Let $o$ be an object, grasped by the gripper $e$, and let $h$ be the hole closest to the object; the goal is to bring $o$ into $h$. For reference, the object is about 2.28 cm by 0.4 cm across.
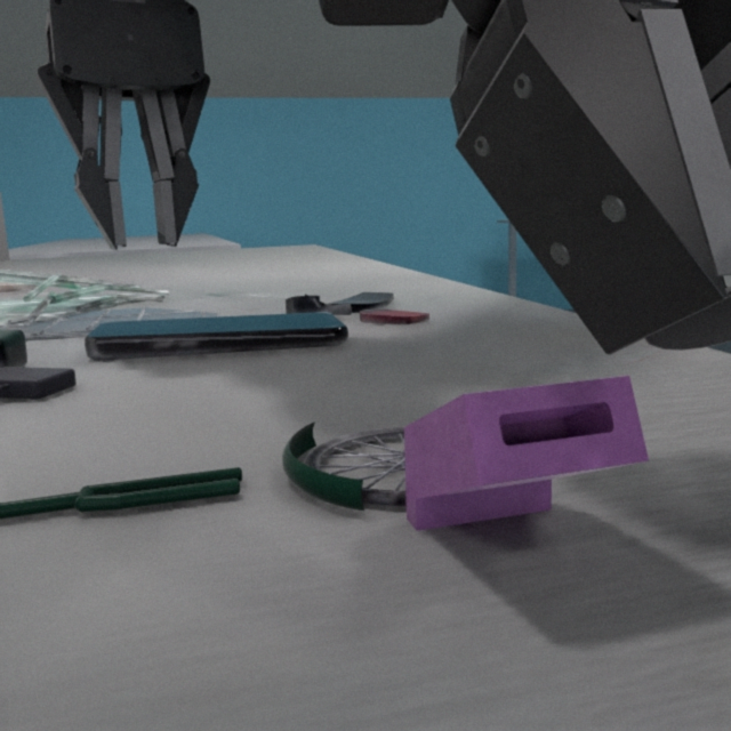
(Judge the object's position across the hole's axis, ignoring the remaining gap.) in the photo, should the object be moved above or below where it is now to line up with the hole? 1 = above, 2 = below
2

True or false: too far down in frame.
False

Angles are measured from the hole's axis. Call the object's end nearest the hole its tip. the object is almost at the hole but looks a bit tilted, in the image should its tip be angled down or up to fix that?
its tip should be angled up.

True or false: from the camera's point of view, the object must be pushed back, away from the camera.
False

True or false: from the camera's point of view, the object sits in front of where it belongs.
False

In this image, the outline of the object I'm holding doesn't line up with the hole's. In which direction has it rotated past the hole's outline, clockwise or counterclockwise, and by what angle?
Clockwise, 4°.

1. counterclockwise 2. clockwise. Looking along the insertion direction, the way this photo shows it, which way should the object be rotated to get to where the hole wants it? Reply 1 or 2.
1

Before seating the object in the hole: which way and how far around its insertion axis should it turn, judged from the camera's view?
counterclockwise 4°
